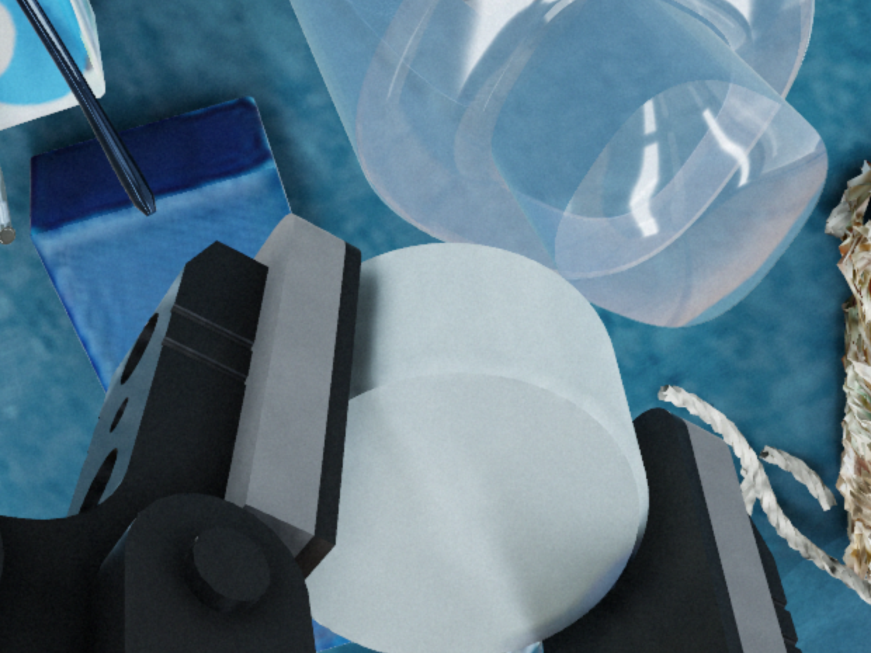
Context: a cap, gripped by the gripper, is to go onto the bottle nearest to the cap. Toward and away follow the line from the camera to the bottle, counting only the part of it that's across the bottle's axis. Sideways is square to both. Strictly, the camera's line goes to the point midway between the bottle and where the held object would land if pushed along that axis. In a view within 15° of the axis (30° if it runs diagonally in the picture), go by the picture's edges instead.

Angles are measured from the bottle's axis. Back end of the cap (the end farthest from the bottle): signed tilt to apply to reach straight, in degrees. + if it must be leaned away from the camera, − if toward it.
8°
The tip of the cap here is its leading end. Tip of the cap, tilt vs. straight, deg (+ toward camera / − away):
-8°
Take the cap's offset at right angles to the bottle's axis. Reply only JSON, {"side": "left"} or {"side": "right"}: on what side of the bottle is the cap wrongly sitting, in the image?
{"side": "left"}
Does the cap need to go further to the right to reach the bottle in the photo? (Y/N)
Y
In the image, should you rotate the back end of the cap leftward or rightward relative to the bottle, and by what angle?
Rightward, 10°
